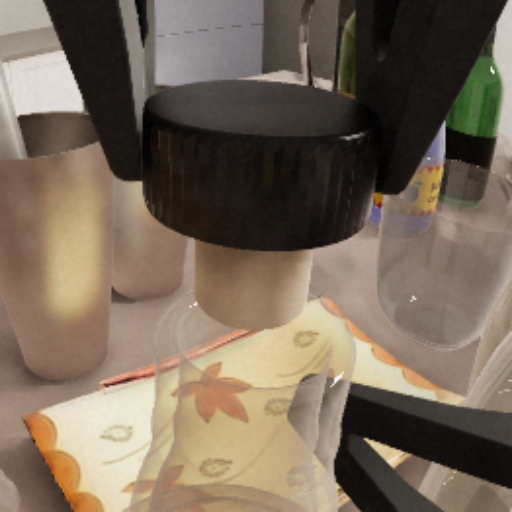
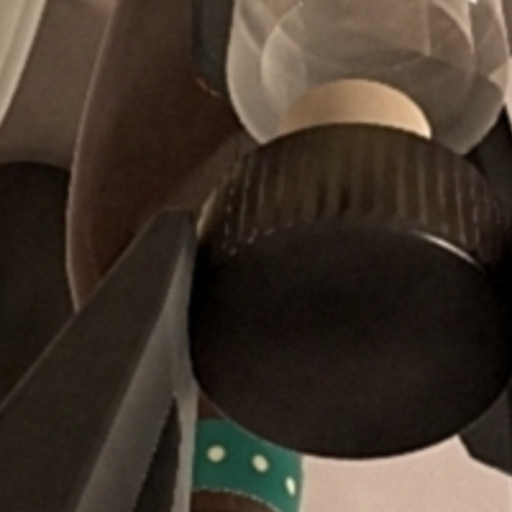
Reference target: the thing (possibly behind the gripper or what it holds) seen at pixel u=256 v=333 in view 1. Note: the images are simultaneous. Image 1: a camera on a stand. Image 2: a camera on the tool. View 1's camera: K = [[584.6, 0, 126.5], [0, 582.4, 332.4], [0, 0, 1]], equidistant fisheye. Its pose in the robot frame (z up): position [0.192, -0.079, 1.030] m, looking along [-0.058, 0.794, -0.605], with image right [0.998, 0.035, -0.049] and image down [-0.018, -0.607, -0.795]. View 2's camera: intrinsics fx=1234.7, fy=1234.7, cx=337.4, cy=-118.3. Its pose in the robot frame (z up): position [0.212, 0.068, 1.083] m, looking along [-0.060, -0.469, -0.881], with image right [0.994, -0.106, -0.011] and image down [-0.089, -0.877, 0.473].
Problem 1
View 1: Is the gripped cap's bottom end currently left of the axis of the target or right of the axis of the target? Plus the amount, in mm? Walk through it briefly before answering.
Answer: Leading end at (250, 300), target at (256, 333)
Gap along the axis ≈ 6.9 mm
Pushed straight in, it lands at (246, 340)
Its miss has a component of 9.5 px left
Scale that way ≈ 6.88 px/mm
Offset = 9.5 / 6.88 = 1.4 mm
Answer: left, 1.4 mm

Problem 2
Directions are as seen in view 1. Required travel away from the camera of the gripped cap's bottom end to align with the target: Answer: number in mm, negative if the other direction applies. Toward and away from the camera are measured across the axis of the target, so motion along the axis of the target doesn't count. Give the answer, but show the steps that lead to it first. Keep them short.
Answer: View 1: leading end at (250, 300), target at (256, 333)
View 2: leading end at (353, 135), target at (368, 79)
Let g be the gap along the axis, d the offset away from view 1's camera, and s the offset to the right in view 1
s ≈ -1.4 mm
In view 1 it looks 4.4 mm out along the axis: 0.8 g + 0.6 d + 0.01 s = 4.4
In view 2 it looks 5.6 mm out along the axis: 0.61 g - 0.79 d + 0.09 s = 5.6
Solving: g = 6.9 mm, d = -1.9 mm
Answer: 1.9

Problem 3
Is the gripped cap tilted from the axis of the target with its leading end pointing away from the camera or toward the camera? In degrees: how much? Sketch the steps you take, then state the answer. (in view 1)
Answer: If it were straight, the gripped cap would be seen about 56° from end-on
It's seen about 57° from end-on
Its rear end leans 57 - 56 = 1° away from the camera, so its leading end points toward the camera
Answer: toward, 1°
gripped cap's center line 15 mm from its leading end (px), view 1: (257, 199)
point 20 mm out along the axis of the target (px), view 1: (268, 208)
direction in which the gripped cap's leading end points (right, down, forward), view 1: [0.05, 0.80, 0.60]
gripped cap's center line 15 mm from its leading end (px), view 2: (353, 242)
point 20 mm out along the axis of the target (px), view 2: (370, 213)
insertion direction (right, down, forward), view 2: [0.01, -0.47, 0.88]
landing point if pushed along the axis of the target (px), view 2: (353, 92)
